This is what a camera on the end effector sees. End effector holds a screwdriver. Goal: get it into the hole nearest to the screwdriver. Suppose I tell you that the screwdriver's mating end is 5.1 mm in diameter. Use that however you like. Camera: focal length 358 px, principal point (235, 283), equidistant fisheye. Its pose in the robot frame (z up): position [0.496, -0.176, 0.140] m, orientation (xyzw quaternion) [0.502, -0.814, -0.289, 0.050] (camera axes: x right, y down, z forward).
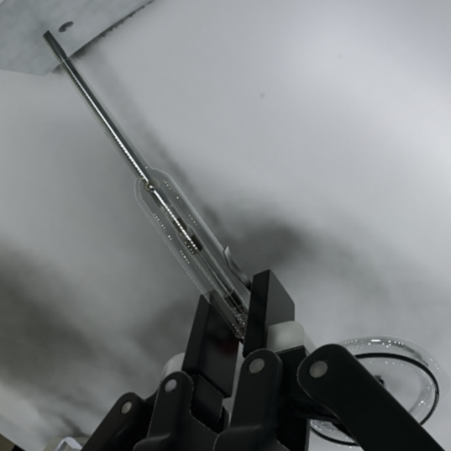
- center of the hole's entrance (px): (66, 26)
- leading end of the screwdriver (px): (45, 33)
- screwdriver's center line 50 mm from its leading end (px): (125, 147)
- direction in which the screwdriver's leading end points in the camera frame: [-0.51, -0.74, -0.43]
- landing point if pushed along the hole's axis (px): (44, 31)

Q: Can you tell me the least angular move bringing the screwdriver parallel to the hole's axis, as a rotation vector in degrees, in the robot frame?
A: [0, 5, -1]

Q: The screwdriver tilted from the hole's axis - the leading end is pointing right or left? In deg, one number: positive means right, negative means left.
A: -3

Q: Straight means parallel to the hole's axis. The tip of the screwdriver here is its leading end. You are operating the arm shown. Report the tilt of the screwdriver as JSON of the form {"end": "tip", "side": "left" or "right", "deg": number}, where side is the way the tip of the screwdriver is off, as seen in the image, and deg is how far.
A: {"end": "tip", "side": "left", "deg": 3}

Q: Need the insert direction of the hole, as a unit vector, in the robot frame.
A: [1.00, 0.00, 0.00]

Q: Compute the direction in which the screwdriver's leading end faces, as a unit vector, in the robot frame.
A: [1.00, 0.01, 0.08]

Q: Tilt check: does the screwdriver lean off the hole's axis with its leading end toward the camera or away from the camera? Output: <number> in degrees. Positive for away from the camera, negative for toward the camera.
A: -4

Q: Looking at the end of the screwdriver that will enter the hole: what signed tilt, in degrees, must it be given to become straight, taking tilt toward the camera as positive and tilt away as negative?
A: -4°

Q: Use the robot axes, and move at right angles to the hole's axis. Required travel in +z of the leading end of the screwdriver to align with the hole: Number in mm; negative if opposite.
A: -8.5

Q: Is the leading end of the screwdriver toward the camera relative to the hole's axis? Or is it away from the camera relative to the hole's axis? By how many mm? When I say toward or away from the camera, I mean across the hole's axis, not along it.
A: toward, 5.9 mm

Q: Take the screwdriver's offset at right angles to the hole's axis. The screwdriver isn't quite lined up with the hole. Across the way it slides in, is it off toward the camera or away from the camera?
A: toward
